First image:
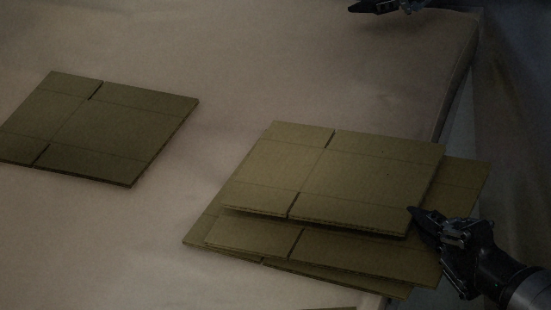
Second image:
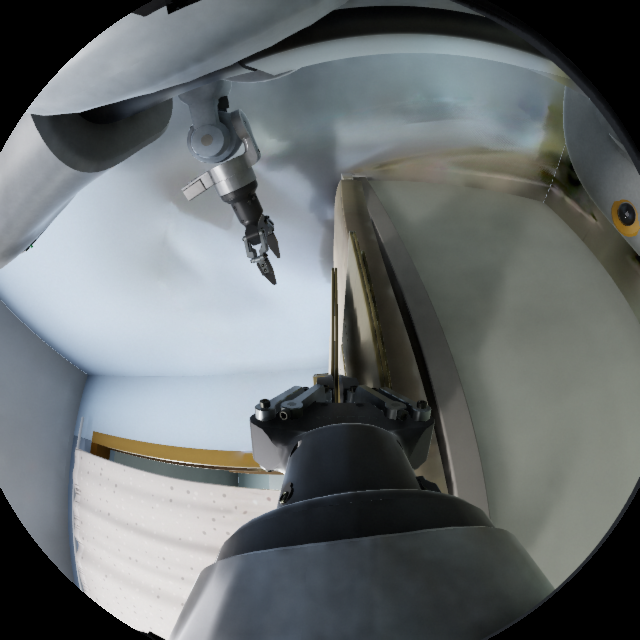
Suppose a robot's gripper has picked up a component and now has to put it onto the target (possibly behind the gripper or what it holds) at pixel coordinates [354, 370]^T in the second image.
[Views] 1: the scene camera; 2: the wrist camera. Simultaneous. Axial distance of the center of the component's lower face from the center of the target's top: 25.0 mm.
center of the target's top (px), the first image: [349, 201]
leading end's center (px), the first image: [335, 178]
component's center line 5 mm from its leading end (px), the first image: [335, 174]
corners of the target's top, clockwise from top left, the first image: [273, 127], [493, 162], [435, 286], [202, 242]
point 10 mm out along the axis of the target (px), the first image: [348, 195]
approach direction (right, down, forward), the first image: [0.11, 0.77, 0.62]
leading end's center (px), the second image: [334, 371]
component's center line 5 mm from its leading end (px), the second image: [330, 371]
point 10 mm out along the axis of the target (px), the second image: [347, 371]
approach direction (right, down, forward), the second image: [1.00, -0.09, 0.00]
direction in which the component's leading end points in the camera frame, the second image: [1.00, 0.02, -0.03]
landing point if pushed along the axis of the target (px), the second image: [353, 369]
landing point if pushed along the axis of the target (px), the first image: [337, 195]
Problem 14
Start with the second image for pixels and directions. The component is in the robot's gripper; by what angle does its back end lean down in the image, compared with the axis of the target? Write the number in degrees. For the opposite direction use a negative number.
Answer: -7
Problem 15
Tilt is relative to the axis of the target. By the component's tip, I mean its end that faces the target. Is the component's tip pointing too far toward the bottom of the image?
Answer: Yes
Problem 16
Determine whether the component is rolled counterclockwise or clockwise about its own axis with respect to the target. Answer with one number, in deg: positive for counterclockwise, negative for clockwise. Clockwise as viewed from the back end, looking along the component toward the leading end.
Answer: 3
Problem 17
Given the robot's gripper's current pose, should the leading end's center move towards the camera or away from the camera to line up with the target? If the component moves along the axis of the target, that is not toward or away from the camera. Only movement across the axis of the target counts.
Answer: towards
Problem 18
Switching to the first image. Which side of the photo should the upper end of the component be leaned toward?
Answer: The left.
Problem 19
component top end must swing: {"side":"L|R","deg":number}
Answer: {"side":"L","deg":4}
